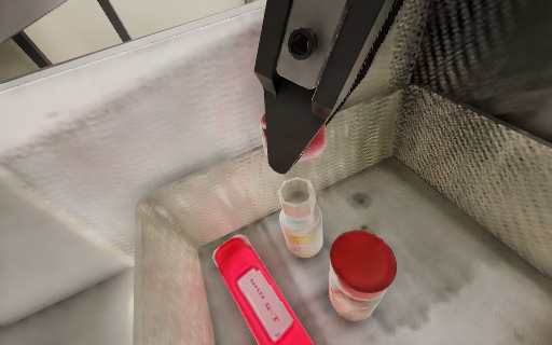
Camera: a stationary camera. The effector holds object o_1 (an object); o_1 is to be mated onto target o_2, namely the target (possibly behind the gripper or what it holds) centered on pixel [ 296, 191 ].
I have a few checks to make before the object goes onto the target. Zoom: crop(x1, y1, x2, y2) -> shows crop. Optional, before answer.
crop(210, 90, 360, 240)
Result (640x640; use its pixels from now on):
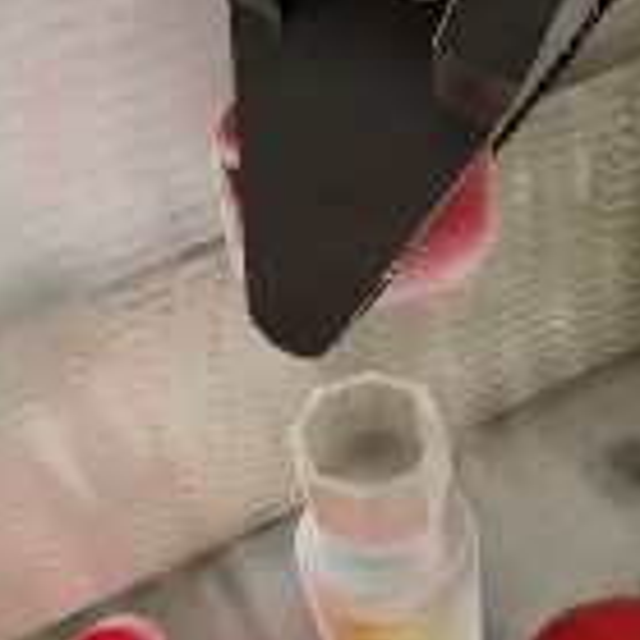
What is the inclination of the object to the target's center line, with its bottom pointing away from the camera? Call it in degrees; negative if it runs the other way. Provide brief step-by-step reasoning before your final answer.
If it were straight, the object would be seen about 48° from end-on
It's seen about 63° from end-on
Its tail end leans 63 - 48 = 15° away from the camera, so its bottom points toward the camera
Final answer: -15
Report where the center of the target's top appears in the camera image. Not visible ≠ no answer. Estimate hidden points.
(366, 431)
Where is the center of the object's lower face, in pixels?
(358, 246)
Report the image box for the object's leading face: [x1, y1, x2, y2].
[230, 193, 491, 312]
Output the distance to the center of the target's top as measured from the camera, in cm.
10.7 cm
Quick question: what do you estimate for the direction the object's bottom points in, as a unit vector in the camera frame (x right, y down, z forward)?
[0.11, 0.84, 0.54]
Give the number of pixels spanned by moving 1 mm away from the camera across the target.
7.2
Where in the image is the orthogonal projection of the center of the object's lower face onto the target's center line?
(335, 244)
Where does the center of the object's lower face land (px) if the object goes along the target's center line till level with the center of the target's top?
(386, 434)
